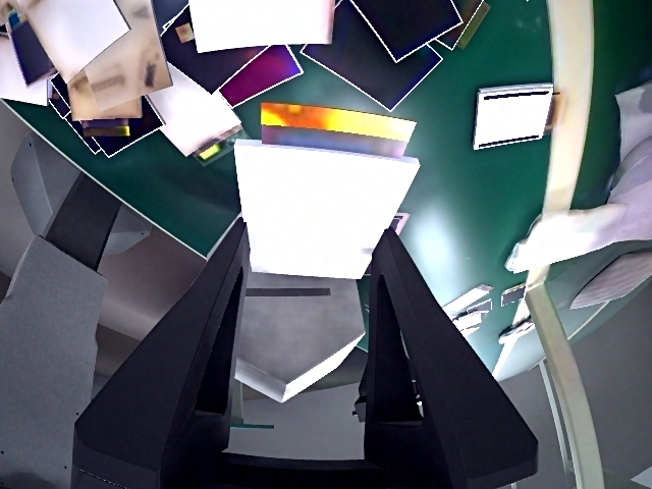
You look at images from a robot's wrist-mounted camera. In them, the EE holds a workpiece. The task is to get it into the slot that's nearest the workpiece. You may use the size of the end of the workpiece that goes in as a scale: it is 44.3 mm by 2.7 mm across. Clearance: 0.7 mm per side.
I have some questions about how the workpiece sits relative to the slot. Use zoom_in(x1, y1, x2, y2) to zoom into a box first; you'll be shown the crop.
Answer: zoom_in(160, 0, 530, 370)
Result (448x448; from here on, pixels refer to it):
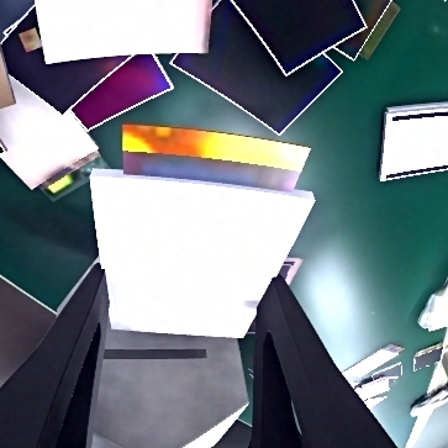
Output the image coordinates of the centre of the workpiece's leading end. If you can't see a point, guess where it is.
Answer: (178, 330)
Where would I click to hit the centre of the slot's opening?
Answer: (147, 354)
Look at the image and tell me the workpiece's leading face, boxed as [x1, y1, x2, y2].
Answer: [113, 322, 241, 338]
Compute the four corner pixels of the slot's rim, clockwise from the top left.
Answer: (87, 349), (205, 348), (207, 358), (86, 358)
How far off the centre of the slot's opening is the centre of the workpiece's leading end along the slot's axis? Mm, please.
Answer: 20.5 mm
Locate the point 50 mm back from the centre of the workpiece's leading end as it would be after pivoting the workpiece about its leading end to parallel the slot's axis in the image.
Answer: (204, 213)
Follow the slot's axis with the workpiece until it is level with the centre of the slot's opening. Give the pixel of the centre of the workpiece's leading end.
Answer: (171, 359)
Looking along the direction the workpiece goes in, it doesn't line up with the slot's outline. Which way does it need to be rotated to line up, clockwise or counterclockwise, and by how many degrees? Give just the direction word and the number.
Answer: counterclockwise 6
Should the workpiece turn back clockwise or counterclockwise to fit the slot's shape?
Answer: counterclockwise
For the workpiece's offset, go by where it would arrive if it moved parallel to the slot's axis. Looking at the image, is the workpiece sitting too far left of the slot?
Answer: No
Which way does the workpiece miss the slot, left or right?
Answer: right
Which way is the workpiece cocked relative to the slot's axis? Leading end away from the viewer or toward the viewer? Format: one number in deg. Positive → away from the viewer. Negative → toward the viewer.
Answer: 6
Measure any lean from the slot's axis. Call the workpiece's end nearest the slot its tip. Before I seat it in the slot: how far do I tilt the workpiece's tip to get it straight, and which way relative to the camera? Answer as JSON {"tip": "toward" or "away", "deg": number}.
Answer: {"tip": "toward", "deg": 6}
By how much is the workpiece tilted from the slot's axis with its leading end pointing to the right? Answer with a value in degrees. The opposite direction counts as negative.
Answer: 1
